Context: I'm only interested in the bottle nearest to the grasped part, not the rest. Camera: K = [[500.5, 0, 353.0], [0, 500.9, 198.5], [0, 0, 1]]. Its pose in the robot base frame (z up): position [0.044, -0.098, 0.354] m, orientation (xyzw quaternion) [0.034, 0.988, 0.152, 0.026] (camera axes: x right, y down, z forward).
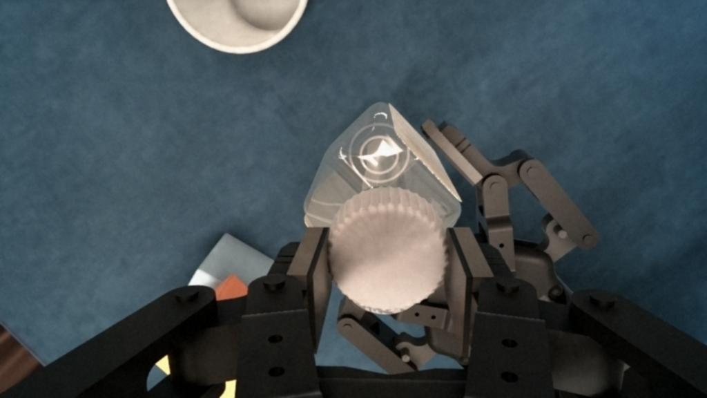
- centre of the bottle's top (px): [385, 275]
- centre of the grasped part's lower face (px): [386, 238]
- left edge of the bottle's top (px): [341, 277]
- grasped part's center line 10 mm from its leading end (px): [386, 254]
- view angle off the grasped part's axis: 28°
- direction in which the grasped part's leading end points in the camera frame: [0.05, -0.40, 0.92]
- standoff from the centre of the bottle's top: 10 mm
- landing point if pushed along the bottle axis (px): [386, 228]
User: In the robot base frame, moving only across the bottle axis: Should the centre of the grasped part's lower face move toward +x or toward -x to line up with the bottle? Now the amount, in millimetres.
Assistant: 1 mm +x
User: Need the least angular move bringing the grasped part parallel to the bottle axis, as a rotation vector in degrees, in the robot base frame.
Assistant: [6, -1, 0]
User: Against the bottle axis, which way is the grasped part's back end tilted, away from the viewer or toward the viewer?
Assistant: away
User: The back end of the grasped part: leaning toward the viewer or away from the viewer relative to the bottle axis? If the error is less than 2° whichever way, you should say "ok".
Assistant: away
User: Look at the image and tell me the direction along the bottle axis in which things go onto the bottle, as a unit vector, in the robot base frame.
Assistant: [0.00, 0.00, -1.00]
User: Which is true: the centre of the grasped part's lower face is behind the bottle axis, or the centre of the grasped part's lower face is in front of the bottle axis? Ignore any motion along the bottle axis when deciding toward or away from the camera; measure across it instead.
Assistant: in front
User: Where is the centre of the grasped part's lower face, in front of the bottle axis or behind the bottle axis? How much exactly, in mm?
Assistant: 18 mm in front
